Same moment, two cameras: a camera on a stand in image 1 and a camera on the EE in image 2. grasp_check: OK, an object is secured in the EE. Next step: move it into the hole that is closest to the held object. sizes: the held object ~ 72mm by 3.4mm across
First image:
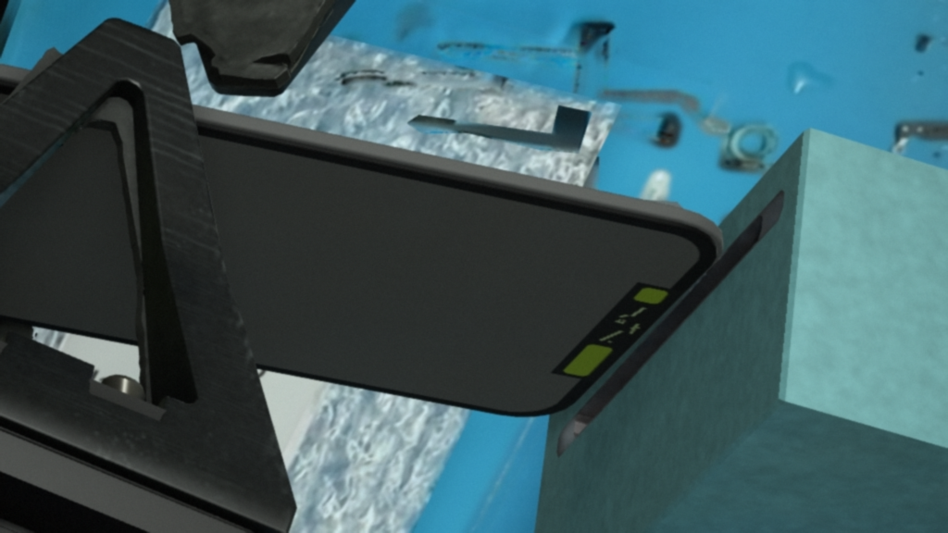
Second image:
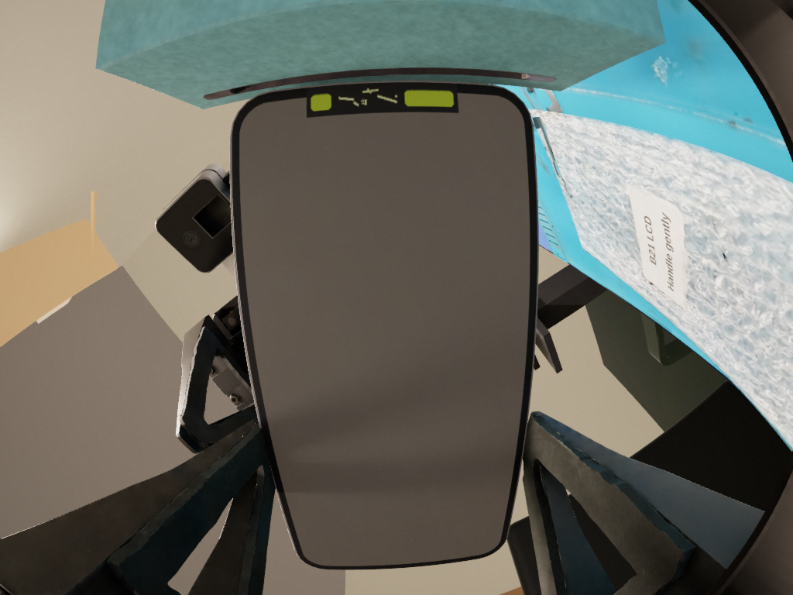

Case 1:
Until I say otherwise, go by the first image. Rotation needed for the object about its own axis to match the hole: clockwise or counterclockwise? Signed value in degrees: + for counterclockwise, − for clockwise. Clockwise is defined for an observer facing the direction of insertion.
+1
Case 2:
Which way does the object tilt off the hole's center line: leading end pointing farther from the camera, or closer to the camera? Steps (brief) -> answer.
Leading end at [646, 328]
50 mm back along its center line: [328, 265]
If it were straight, that would be at [330, 237]
The difference has a component of 4.4 px closer to the camera
At about 1.39 px/mm, that's 4.4 / 1.39 = 3.2 mm
Its back end leans asin(3.2 / 50) = 4° that way, so its leading end points farther from the camera
Answer: farther
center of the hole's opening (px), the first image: [662, 332]
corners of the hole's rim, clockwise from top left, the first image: [763, 211], [760, 237], [572, 440], [575, 416]
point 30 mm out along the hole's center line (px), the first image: [475, 277]
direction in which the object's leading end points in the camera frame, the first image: [0.94, 0.19, 0.30]
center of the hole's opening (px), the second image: [379, 72]
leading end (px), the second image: [381, 81]
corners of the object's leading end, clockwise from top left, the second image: [248, 92], [512, 84], [507, 89], [253, 97]
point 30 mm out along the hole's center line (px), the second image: [386, 196]
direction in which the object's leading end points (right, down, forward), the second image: [-0.04, -0.98, -0.19]
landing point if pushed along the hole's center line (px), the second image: [380, 72]
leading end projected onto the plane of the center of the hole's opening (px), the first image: [662, 333]
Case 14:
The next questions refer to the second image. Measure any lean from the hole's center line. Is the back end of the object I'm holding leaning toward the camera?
Yes.
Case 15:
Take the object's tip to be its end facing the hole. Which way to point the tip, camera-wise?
Toward the camera.
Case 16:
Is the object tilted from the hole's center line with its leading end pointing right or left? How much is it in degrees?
1 degree right
